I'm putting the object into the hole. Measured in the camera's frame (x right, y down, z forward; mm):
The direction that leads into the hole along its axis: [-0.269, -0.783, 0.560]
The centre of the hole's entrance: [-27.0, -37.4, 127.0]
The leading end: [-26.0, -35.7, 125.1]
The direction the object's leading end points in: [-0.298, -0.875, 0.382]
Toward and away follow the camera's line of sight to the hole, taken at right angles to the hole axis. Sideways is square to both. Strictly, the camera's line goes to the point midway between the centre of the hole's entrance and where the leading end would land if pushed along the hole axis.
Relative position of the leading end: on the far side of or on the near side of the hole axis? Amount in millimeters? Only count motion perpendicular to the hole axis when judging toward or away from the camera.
near side, 1 mm
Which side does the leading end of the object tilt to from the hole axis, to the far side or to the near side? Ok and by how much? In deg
near side, 11°
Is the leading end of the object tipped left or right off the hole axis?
left
